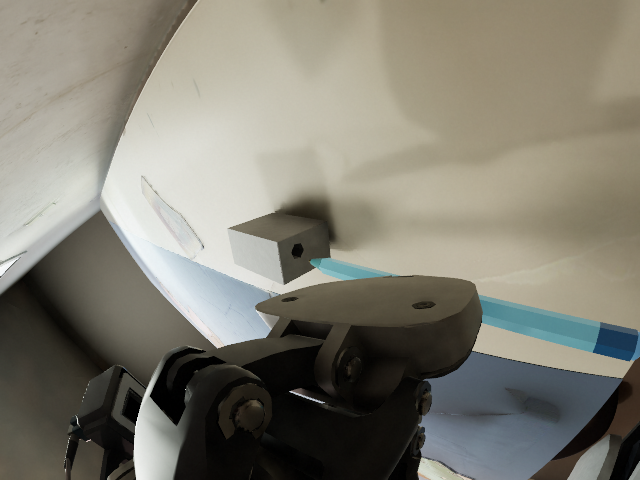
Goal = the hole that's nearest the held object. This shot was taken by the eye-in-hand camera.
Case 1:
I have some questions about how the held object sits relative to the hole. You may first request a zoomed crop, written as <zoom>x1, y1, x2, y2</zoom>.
<zoom>270, 200, 380, 310</zoom>
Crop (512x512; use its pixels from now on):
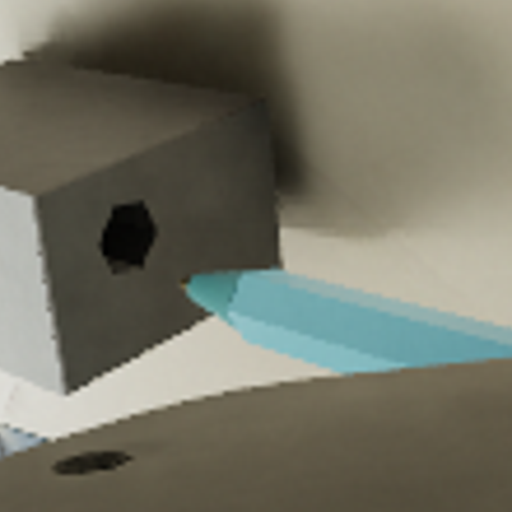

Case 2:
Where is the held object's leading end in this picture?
x=180, y=281

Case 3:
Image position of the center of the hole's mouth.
x=128, y=237

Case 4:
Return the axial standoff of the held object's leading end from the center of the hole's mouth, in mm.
11

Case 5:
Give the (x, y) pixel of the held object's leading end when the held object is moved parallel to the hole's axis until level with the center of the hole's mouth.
x=110, y=260

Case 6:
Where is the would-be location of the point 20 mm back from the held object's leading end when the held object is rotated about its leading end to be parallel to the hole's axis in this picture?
x=323, y=324

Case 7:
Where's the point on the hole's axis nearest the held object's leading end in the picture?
x=199, y=257

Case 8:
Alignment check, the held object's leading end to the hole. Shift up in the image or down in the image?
Up

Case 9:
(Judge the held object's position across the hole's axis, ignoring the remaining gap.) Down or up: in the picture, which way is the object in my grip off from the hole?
down

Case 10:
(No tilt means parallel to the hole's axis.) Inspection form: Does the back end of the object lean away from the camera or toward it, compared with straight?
The back end leans 11.8° toward the camera.

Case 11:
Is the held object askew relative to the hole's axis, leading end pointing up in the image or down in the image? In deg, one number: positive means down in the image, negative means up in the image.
+0.3

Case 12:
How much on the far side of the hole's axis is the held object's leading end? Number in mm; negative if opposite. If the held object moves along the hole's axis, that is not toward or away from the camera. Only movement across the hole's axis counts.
-2

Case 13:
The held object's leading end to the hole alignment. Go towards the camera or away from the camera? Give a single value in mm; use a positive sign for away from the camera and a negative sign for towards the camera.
+2
